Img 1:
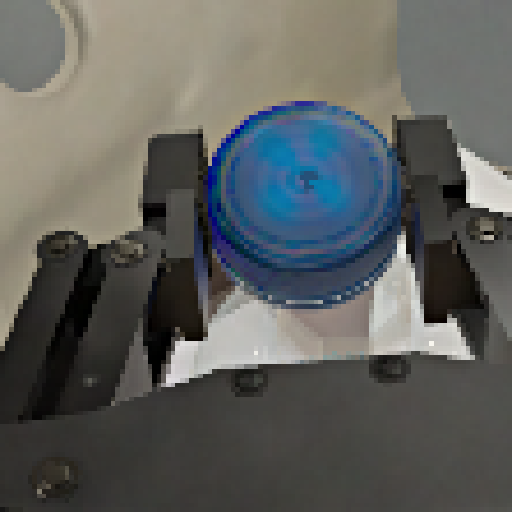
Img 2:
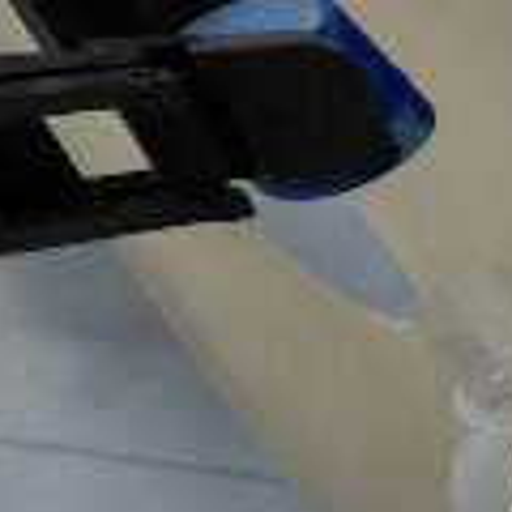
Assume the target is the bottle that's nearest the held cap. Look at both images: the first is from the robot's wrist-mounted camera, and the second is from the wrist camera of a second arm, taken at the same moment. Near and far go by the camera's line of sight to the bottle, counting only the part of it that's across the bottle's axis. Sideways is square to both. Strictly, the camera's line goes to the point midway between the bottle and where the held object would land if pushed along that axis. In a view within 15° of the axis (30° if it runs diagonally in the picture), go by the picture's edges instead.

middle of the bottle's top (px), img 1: (343, 286)
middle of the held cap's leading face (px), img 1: (306, 227)
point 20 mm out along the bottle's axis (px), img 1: (344, 227)
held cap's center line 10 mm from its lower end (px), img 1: (304, 200)
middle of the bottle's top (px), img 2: (481, 297)
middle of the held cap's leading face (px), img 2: (347, 148)
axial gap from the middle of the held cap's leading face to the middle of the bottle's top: 23 mm
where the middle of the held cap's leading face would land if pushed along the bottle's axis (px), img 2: (458, 287)
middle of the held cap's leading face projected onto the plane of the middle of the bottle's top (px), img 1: (308, 295)
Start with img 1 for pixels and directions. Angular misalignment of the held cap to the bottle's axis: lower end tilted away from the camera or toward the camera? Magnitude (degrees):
7° away
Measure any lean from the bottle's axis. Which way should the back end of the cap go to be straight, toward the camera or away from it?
Away from the camera, by 7°.
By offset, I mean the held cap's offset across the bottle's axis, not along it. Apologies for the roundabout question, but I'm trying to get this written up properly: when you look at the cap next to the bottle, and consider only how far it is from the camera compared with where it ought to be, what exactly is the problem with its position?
It's too close to the camera
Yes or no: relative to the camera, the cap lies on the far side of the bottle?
No
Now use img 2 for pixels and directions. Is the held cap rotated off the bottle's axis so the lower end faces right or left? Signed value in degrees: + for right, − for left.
+7
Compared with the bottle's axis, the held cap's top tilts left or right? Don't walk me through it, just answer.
left
